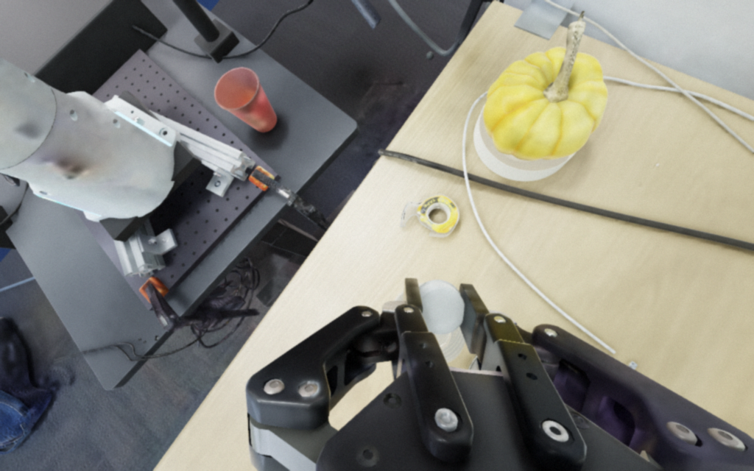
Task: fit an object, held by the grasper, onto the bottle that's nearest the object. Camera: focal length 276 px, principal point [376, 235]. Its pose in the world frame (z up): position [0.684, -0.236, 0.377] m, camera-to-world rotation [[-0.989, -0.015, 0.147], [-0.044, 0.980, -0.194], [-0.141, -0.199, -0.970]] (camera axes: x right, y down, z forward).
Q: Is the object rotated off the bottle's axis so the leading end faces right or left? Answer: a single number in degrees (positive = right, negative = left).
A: -4.3

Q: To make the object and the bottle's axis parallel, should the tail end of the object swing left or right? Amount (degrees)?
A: Left, 4.3°

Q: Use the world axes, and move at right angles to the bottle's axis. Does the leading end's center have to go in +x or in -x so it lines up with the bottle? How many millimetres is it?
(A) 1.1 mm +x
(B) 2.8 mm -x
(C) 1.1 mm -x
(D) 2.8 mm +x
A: D

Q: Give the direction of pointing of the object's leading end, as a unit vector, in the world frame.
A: [0.09, -0.24, -0.97]

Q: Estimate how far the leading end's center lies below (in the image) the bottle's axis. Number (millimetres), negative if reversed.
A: -17.3

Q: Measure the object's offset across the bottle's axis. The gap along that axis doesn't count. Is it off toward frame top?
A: Yes

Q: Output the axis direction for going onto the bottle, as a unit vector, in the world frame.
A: [0.00, 0.00, -1.00]

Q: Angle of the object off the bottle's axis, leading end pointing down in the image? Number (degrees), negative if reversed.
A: -14.3

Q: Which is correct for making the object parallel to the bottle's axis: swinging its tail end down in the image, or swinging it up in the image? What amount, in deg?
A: Up, 14.3°
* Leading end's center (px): [437, 304]
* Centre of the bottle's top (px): [430, 329]
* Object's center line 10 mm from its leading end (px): [440, 309]
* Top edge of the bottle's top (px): [429, 309]
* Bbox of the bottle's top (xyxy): [411, 309, 450, 350]
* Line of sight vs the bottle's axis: 7.6°
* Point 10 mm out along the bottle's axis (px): [431, 332]
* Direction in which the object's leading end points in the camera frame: [0.06, -0.05, 1.00]

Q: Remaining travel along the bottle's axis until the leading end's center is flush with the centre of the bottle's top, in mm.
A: Unclear when looking along the axis: roughly 5 to 25 mm. A side view would help.
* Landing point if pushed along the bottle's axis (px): [434, 302]
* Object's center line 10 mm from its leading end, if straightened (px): [438, 305]
